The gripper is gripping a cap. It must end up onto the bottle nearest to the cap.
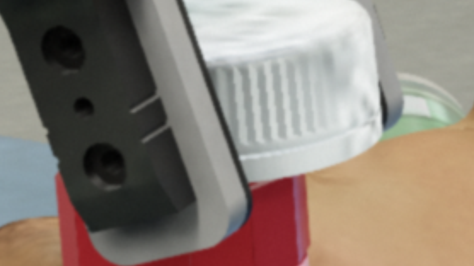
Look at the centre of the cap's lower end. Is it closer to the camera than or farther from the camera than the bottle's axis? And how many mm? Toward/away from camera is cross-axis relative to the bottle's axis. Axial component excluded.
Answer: 10 mm closer
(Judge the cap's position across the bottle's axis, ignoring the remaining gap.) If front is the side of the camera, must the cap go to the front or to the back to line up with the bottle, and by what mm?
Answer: To the back, 10 mm.
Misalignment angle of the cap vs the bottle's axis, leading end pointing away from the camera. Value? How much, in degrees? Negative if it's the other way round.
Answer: 0
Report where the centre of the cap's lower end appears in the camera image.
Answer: (234, 141)
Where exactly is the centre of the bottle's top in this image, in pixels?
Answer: (179, 165)
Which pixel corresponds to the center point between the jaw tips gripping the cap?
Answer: (246, 153)
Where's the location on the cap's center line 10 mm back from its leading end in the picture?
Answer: (228, 70)
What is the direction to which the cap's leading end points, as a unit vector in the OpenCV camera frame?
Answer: [0.10, 0.95, 0.30]
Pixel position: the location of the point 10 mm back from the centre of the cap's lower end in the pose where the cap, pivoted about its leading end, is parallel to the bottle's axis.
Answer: (229, 70)
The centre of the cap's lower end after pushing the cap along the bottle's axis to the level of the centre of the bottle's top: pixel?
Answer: (237, 181)
